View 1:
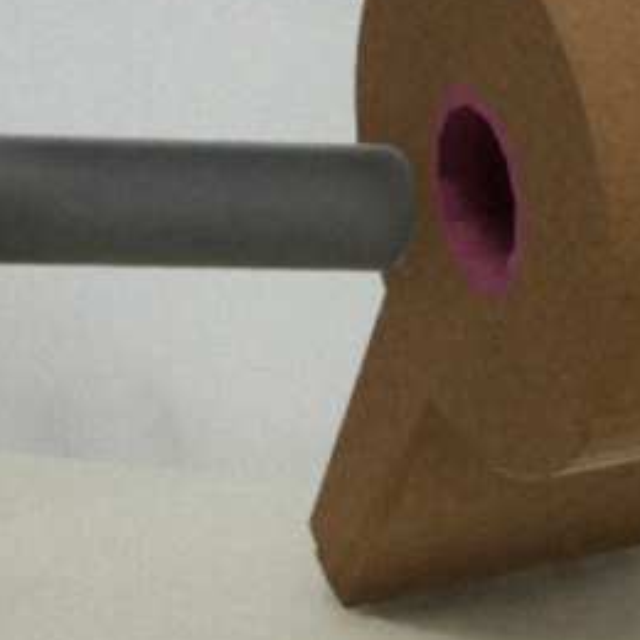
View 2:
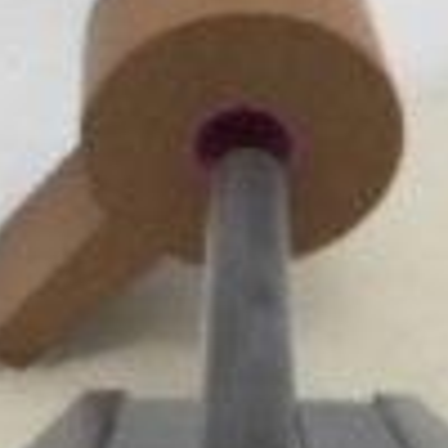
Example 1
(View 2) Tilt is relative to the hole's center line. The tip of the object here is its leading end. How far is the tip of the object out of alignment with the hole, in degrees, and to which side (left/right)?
3.1 degrees, right
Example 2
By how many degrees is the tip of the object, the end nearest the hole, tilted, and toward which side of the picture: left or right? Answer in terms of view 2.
3.1° to the right
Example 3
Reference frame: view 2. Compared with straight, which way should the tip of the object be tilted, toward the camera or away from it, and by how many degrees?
Toward the camera, 10.8°
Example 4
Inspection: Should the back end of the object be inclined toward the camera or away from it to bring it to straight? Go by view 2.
The back end should be inclined 10.8° away from the camera.
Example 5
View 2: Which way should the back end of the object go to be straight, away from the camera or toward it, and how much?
Away from the camera, 10.8 degrees.
